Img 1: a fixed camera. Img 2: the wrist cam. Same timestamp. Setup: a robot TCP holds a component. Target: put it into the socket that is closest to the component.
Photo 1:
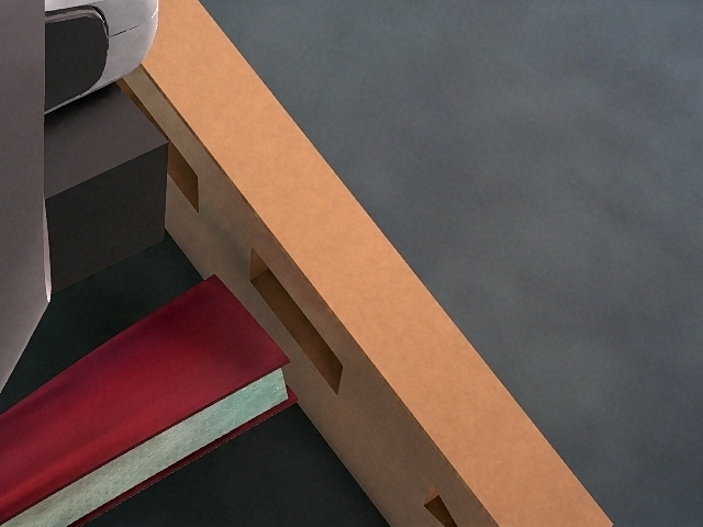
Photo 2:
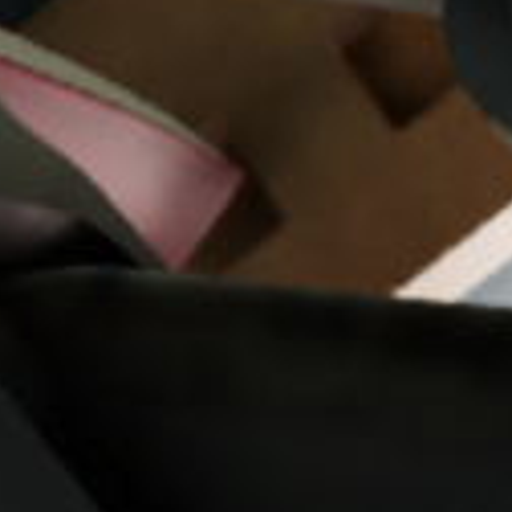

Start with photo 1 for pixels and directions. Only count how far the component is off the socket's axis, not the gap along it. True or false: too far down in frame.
False
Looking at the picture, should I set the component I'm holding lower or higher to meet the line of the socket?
lower
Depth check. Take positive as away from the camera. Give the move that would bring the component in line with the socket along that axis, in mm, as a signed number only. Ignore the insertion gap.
+2
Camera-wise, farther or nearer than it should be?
Nearer
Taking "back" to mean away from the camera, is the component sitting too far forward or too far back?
too far forward
